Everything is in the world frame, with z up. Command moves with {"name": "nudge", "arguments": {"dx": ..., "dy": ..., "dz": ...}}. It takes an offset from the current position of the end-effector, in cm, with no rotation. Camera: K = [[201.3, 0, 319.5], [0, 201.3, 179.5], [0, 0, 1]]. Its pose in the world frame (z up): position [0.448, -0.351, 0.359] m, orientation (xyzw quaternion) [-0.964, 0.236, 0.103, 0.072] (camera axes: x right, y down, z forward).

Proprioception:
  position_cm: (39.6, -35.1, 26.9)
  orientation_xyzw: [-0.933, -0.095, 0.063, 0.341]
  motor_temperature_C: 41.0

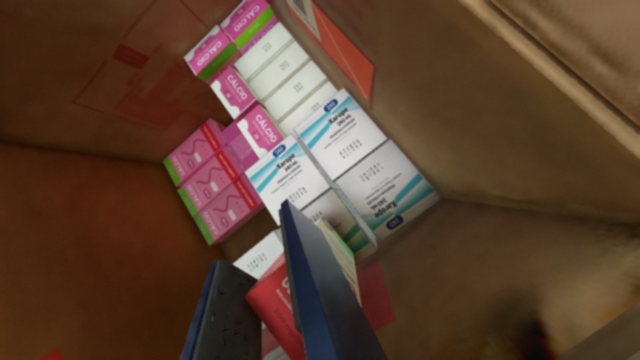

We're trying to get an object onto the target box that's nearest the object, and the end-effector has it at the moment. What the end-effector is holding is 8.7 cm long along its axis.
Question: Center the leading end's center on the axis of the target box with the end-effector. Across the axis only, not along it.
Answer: {"name": "nudge", "arguments": {"dx": 0.4, "dy": 0.4, "dz": 0.0}}
